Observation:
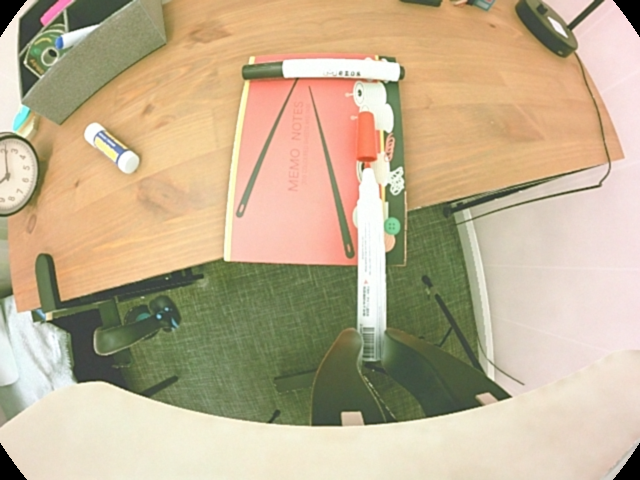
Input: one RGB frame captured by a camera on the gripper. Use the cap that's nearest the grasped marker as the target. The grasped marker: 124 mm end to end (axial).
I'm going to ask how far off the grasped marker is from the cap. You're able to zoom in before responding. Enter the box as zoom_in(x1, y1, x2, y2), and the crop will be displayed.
zoom_in(320, 130, 420, 230)
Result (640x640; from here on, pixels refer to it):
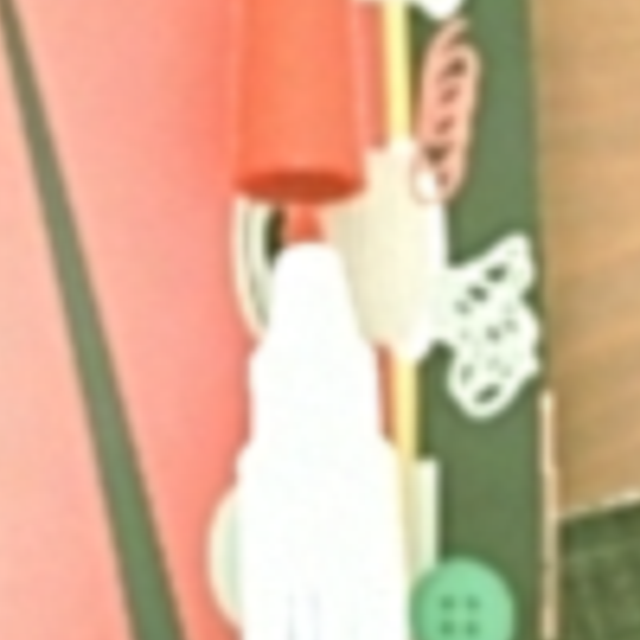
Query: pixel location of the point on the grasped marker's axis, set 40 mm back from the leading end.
(321, 563)
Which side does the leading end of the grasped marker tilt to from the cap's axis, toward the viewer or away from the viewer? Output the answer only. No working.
away
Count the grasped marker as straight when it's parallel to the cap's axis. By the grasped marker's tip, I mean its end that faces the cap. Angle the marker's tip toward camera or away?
toward
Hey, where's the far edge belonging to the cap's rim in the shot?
(299, 204)
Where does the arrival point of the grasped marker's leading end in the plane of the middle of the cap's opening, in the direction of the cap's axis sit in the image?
(304, 181)
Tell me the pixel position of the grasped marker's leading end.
(304, 216)
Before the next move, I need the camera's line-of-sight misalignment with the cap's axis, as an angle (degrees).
71 degrees
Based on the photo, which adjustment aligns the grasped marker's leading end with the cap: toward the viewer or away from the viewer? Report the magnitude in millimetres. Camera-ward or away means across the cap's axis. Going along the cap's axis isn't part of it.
away, 2 mm
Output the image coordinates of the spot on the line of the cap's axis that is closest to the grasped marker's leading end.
(299, 221)
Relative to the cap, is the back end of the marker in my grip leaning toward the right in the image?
Yes
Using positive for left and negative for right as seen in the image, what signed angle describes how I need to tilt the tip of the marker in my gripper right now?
-3°
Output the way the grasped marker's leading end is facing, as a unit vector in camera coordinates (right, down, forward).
[0.03, -0.96, 0.29]
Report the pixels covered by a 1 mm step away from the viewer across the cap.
3.0
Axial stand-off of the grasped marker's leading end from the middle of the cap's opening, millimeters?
4 mm
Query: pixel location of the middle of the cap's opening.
(299, 186)
